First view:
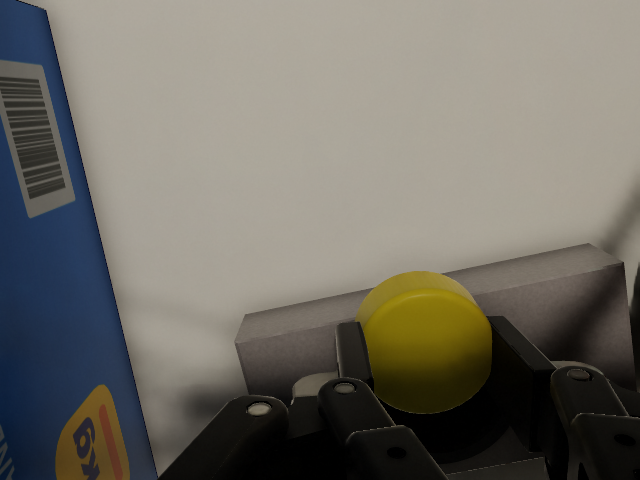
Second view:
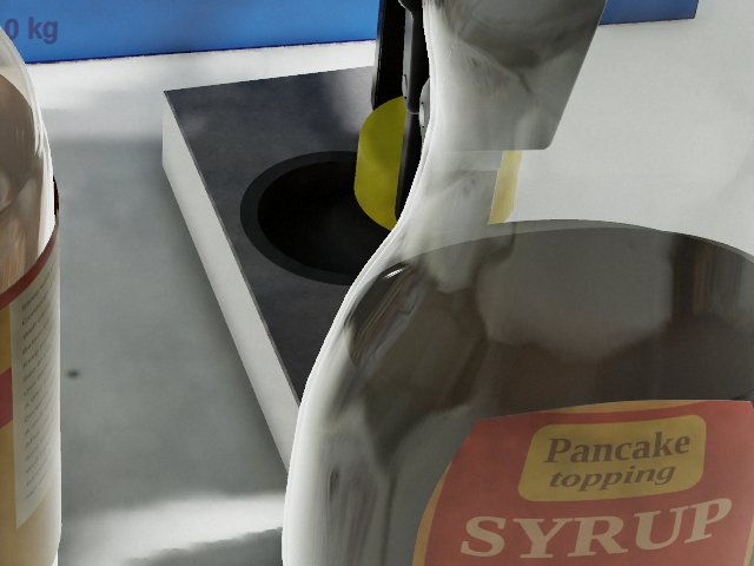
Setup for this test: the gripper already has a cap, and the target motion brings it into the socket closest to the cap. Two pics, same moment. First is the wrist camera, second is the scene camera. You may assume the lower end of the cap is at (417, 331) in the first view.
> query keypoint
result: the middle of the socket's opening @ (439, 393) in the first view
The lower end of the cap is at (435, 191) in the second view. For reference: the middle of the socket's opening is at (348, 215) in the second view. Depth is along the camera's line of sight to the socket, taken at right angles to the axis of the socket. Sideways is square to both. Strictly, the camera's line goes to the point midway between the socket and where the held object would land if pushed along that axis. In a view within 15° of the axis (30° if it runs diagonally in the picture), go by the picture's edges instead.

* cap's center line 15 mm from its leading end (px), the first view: (425, 353)
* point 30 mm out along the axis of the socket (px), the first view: (461, 450)
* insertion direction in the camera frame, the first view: [0.02, -0.24, 0.97]
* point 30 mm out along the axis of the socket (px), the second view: (357, 113)
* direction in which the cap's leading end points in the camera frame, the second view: [-0.05, 0.76, 0.64]
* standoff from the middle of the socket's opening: 1.0 mm
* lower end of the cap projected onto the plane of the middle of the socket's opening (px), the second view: (434, 194)
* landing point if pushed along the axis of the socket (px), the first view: (416, 329)
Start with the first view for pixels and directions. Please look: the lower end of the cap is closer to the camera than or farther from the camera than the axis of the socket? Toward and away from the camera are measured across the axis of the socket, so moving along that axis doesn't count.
closer
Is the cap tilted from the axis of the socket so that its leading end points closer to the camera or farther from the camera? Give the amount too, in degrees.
closer, 1 degree
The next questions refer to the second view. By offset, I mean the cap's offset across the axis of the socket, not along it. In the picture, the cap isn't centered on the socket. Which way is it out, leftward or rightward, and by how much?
Rightward, 20.3 mm
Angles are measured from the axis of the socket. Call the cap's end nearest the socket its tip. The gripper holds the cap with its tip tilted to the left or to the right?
The tip is tilted to the right.
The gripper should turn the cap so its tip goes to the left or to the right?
So the tip goes to the left.
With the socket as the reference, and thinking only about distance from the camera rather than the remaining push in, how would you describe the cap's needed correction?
Closer to the camera
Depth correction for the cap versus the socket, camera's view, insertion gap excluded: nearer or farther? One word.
nearer
